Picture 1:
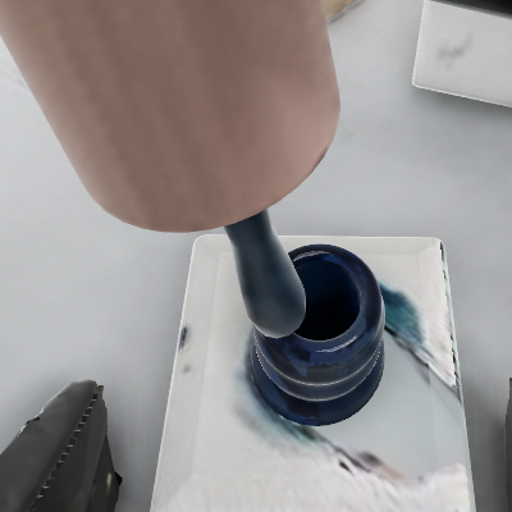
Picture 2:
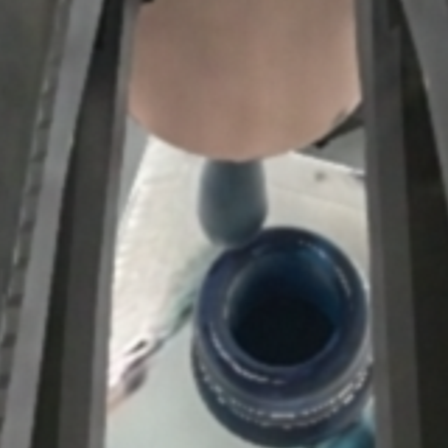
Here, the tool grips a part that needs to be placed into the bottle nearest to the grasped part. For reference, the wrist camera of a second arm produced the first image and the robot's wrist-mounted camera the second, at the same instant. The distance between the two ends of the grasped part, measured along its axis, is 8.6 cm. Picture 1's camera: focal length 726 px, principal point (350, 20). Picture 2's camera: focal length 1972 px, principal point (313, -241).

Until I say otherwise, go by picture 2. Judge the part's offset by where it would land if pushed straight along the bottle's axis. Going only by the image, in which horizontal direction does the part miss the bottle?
Leftward
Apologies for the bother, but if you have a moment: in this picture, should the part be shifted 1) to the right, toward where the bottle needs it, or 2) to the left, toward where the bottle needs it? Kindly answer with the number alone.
1
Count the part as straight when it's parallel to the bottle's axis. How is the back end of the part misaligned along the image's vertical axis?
Tilted up
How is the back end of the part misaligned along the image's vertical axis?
Tilted up
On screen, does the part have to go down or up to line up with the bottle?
Down
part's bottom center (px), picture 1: (281, 317)
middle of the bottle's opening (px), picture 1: (319, 295)
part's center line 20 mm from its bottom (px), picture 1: (228, 170)
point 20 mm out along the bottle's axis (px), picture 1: (324, 163)
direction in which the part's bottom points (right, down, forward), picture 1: [0.11, 0.74, 0.66]
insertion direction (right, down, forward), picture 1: [-0.04, 0.73, 0.68]
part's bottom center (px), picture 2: (231, 224)
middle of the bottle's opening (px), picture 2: (282, 306)
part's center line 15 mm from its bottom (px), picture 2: (235, 117)
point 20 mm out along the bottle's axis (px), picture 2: (274, 219)
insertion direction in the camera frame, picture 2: [0.01, 0.49, 0.87]
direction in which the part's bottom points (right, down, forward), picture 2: [-0.05, 0.61, 0.79]
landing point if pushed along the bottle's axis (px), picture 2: (234, 244)
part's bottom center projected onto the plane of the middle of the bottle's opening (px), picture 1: (282, 342)
